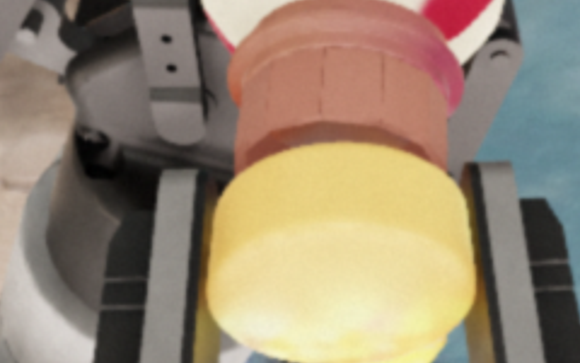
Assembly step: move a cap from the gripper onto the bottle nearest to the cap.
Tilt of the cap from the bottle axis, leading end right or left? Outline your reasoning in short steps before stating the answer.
Leading end at (344, 214)
10 mm back along its center line: (346, 269)
If it were straight, that would be at (340, 274)
The difference has a component of 5.3 px right
At about 6.75 px/mm, that's 5.3 / 6.75 = 0.8 mm
Its rear end leans asin(0.8 / 10) = 5° that way, so its leading end points left
Answer: Left
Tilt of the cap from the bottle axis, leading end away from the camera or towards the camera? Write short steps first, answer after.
If it were straight, the cap would be seen about 63° from end-on
It's seen about 54° from end-on
Its rear end leans 63 - 54 = 9° towards the camera, so its leading end points away from the camera
Answer: Away
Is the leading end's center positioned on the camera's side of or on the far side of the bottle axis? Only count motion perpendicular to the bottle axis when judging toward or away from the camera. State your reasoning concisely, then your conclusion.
Leading end at (344, 214), bottle at (340, 176)
Gap along the axis ≈ 5.2 mm
Pushed straight on, it lands at (346, 185)
Its miss has a component of 8.7 px away from the camera
Scale that way ≈ 3.1 px/mm
Offset = 8.7 / 3.1 = 2.8 mm
Answer: Far side
